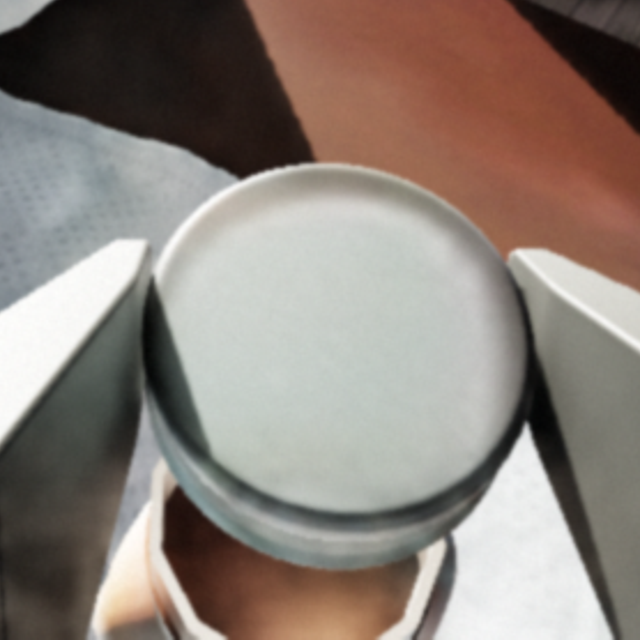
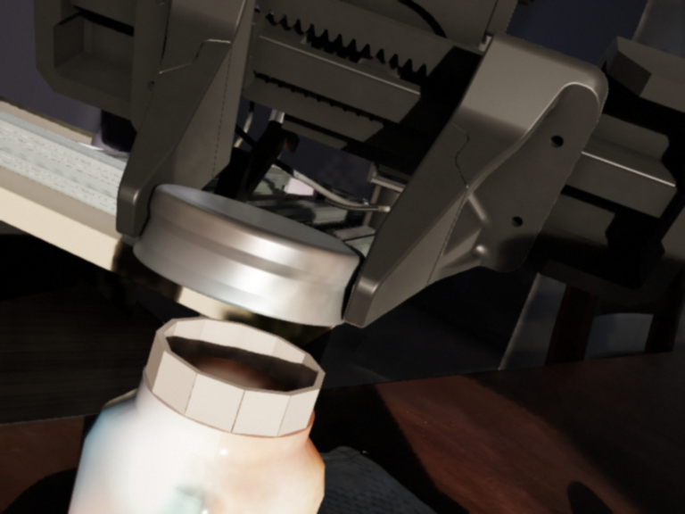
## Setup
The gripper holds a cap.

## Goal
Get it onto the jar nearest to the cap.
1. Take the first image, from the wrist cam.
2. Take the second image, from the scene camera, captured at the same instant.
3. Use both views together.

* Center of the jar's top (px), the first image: (295, 509)
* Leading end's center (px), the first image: (326, 370)
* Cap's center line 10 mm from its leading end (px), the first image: (335, 331)
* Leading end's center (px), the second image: (242, 283)
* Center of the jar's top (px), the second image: (243, 352)
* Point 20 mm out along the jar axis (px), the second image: (271, 263)
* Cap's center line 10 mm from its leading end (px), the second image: (259, 234)
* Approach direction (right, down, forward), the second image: [-0.32, 0.93, 0.20]
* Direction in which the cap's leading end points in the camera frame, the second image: [-0.34, 0.93, 0.11]
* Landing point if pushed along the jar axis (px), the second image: (217, 362)
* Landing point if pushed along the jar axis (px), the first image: (313, 435)
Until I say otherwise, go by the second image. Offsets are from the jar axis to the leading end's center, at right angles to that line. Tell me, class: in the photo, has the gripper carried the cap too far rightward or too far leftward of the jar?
It has carried it too far leftward.
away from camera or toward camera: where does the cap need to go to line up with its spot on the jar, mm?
away from camera, 8.7 mm
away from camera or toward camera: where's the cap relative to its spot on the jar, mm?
toward camera, 8.7 mm
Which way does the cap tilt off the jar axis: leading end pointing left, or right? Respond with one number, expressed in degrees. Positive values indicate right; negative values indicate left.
-2
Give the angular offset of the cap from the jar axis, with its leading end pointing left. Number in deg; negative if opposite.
2
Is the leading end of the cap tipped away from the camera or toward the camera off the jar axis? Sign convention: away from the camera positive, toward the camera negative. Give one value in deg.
-5
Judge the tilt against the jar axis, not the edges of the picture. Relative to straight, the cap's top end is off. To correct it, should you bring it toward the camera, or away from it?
toward
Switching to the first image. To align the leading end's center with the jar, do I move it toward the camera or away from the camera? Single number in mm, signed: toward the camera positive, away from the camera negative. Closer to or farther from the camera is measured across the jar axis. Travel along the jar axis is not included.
9.7
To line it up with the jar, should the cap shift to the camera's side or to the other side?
the camera's side
